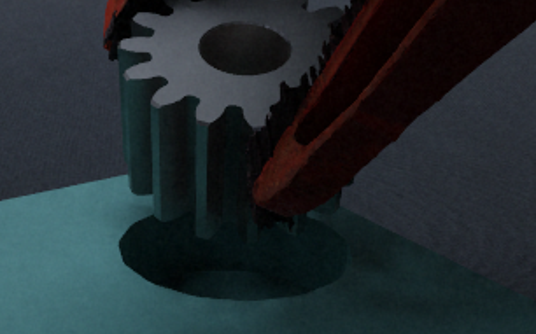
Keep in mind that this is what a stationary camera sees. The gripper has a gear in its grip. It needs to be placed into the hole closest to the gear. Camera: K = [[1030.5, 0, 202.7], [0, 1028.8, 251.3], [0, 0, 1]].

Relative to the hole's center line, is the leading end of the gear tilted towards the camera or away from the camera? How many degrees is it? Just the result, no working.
away, 21°

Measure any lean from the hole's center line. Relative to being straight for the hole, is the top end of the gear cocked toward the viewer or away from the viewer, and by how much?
Toward the viewer, 21°

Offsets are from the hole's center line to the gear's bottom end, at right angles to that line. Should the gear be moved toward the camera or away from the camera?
toward the camera

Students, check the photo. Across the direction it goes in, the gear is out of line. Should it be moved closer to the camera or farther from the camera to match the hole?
Closer
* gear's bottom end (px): [239, 162]
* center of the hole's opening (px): [235, 246]
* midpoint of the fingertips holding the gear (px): [198, 135]
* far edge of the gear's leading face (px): [242, 92]
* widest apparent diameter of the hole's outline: 231 px
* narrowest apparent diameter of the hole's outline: 97 px
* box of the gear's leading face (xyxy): [124, 93, 353, 245]
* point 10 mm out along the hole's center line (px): [237, 196]
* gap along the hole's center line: 14.2 mm
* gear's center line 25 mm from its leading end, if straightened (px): [245, 28]
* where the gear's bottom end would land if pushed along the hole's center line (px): [235, 233]
